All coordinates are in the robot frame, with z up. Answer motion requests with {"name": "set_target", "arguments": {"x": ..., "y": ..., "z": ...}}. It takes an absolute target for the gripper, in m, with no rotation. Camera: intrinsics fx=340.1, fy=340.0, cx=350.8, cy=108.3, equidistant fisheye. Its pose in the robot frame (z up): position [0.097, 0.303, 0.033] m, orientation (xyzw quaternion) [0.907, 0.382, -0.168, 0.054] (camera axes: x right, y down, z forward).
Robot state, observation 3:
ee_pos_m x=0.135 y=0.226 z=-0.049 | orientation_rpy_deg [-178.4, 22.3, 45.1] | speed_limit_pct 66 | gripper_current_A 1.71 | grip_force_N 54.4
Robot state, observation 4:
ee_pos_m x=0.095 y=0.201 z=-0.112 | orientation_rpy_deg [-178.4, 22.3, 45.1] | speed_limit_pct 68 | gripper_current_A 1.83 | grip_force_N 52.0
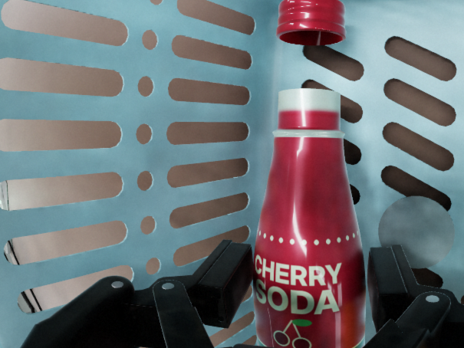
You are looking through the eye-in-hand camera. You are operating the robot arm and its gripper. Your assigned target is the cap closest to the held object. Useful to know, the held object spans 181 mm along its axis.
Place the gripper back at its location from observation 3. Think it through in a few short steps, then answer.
Now at x=0.095 y=0.201 z=-0.112
Move by x=0.040 y=0.025 z=0.063
x: 0.095 + 0.040 = 0.135
y: 0.201 + 0.025 = 0.226
z: -0.112 + 0.063 = -0.049
Final answer: {"name": "set_target", "arguments": {"x": 0.135, "y": 0.226, "z": -0.049}}
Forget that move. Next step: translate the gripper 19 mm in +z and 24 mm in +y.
{"name": "set_target", "arguments": {"x": 0.095, "y": 0.225, "z": -0.093}}
